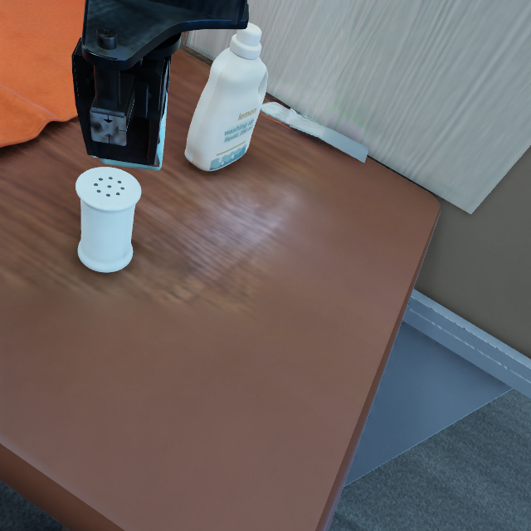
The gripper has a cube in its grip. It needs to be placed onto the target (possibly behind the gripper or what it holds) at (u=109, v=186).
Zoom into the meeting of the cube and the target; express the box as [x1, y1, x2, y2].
[20, 90, 200, 270]
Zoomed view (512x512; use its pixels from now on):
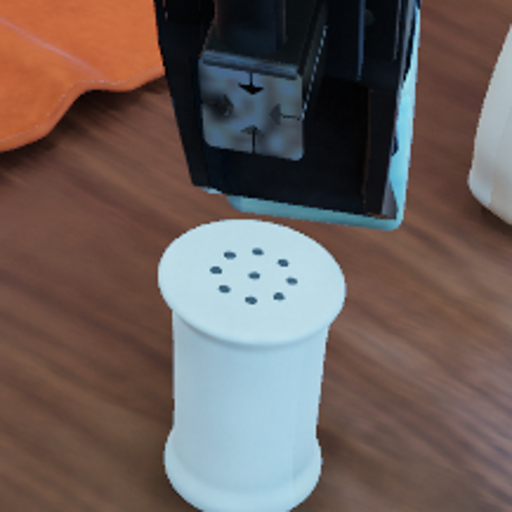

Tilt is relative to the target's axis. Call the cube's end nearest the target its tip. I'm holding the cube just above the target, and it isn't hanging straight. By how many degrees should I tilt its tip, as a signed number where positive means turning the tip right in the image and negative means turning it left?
-4°

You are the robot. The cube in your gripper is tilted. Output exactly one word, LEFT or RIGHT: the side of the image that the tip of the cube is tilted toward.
RIGHT

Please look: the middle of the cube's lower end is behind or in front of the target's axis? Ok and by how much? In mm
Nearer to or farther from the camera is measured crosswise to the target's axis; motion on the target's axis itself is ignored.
2.4 mm in front

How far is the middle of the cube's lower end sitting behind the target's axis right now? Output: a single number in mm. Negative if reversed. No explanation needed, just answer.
-2.4

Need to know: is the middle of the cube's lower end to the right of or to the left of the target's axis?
right
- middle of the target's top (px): (254, 275)
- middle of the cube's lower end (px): (323, 173)
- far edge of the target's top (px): (259, 217)
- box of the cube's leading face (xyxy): [226, 111, 411, 238]
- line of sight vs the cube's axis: 51°
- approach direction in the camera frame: [-0.30, 0.62, 0.73]
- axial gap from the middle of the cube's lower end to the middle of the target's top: 24.9 mm
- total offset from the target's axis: 9.6 mm
